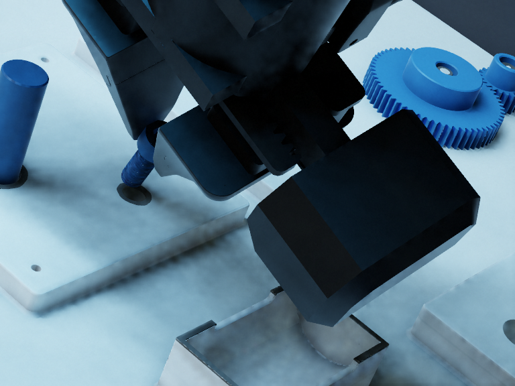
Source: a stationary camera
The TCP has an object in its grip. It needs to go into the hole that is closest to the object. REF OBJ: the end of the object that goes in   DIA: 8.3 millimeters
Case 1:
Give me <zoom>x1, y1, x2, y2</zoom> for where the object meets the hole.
<zoom>70, 100, 190, 220</zoom>
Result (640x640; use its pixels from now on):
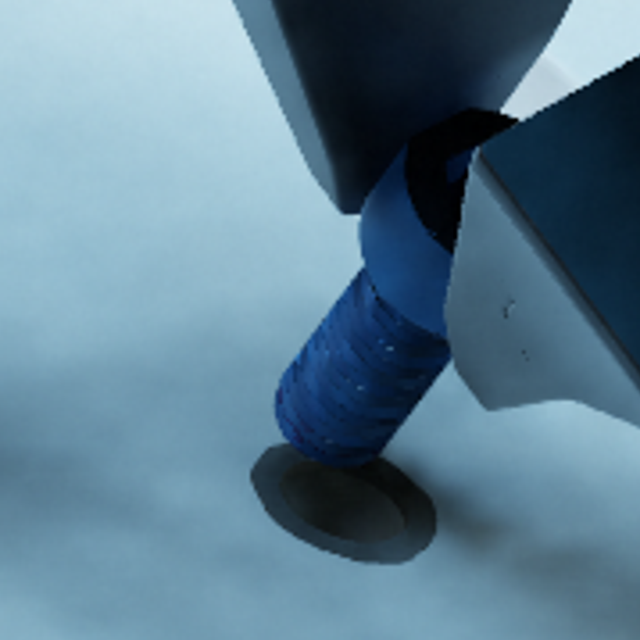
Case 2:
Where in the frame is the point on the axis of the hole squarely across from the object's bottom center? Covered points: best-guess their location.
(359, 460)
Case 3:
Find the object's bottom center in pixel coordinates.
(331, 414)
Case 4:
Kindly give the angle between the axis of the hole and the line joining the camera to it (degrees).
56.1
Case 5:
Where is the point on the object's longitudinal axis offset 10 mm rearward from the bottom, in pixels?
(389, 337)
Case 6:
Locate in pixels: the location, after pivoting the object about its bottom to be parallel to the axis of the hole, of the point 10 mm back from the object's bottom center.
(374, 293)
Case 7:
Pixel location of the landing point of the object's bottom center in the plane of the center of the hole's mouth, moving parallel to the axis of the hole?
(317, 453)
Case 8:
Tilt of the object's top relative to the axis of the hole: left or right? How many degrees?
10.5 degrees right
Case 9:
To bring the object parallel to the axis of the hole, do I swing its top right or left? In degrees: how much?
10.5 degrees left
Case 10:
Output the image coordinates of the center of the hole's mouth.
(344, 500)
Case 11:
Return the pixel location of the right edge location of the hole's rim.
(408, 523)
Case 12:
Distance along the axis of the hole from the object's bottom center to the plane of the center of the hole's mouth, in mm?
3 mm
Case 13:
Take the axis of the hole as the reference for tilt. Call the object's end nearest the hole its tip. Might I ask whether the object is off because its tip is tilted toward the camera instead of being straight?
No
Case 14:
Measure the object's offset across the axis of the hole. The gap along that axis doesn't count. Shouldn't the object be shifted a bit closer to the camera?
Yes
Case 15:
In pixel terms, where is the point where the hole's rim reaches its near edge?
(331, 536)
